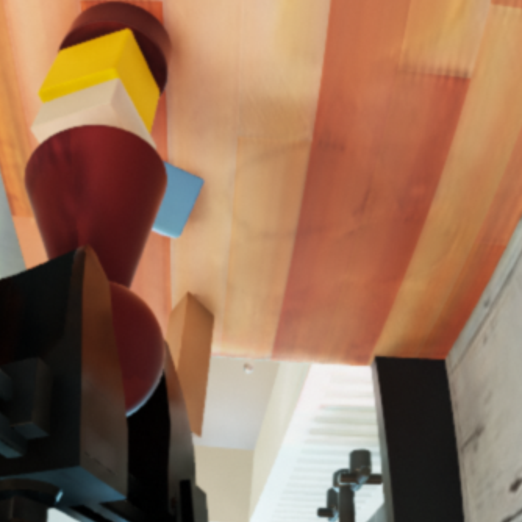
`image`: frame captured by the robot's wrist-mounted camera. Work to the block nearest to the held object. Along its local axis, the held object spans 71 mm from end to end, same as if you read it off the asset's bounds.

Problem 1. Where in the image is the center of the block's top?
(90, 151)
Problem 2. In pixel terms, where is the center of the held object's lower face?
(95, 179)
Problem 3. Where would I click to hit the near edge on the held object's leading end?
(114, 124)
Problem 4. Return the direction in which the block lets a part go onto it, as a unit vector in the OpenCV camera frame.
[0.17, -0.68, 0.71]
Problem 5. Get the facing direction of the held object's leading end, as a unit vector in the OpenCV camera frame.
[-0.02, -0.70, 0.71]
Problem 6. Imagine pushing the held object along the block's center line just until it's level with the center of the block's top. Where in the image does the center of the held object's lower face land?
(108, 139)
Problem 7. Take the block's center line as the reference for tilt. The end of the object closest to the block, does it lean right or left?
It leans left.
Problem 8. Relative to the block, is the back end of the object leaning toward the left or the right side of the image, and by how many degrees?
Toward the right side, 10.8 degrees
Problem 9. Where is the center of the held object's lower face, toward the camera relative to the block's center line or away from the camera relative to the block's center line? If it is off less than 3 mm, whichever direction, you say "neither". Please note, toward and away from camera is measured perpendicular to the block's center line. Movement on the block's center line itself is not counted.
toward
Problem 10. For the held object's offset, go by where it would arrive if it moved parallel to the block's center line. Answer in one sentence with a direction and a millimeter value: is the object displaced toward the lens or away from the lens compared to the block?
It is displaced 6.9 mm toward the lens.
